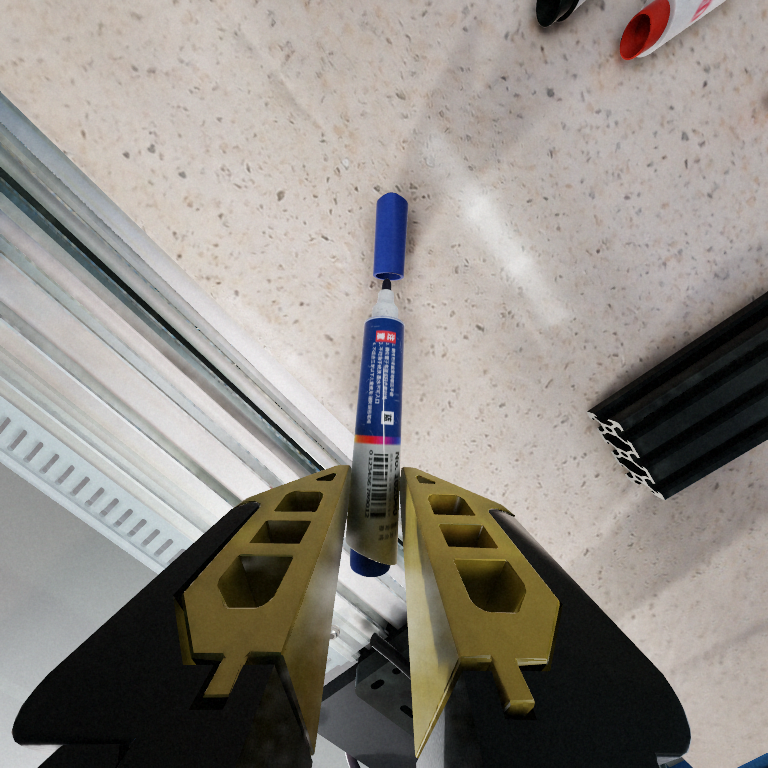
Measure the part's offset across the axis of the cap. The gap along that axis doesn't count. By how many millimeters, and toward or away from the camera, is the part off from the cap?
6.4 mm toward the camera.

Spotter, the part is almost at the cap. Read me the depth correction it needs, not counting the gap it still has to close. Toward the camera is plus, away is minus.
-6.4 mm

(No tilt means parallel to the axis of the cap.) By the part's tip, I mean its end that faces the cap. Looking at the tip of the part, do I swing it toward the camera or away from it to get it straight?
Toward

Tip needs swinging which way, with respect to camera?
Toward the camera.
